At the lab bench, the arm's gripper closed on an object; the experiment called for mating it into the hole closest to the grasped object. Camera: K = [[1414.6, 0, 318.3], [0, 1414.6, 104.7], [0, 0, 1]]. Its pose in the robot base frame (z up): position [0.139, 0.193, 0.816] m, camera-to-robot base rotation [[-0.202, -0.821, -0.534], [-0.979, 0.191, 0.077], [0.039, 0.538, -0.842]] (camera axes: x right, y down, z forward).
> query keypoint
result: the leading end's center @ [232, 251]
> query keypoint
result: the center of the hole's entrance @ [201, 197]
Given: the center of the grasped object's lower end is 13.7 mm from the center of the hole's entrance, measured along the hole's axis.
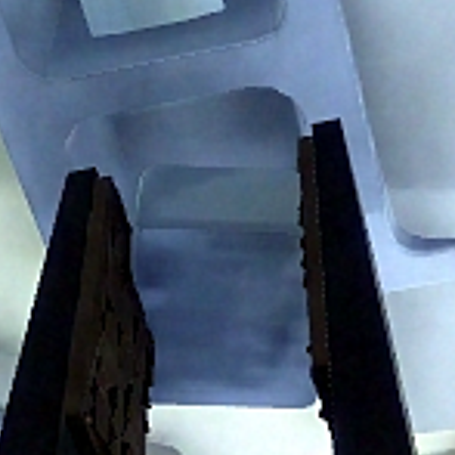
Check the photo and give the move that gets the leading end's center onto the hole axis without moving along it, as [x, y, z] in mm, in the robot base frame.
[1.2, 5.0, 0.0]

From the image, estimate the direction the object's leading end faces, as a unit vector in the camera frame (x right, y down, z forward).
[-0.03, -0.49, 0.87]

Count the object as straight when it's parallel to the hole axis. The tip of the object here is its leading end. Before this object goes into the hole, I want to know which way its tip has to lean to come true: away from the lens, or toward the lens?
Toward the lens

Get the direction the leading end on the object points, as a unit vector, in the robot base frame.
[-0.05, 0.00, -1.00]

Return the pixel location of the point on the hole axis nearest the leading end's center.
[198, 251]

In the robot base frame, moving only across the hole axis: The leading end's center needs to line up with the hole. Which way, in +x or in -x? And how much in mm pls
1 mm +x

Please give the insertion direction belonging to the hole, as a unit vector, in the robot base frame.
[0.00, 0.00, -1.00]

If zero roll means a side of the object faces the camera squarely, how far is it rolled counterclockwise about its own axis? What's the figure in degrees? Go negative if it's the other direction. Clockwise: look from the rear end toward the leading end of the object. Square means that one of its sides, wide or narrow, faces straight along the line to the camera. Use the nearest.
0

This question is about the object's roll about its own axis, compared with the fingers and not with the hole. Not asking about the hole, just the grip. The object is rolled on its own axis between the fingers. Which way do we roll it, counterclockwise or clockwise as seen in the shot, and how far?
Counterclockwise, 16°

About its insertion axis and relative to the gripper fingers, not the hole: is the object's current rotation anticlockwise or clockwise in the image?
clockwise

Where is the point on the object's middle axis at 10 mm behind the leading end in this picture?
[230, 292]

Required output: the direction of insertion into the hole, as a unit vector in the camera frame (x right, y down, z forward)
[-0.04, -0.54, 0.84]

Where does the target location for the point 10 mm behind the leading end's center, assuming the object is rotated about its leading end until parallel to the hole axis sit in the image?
[231, 295]

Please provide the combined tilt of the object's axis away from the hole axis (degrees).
3
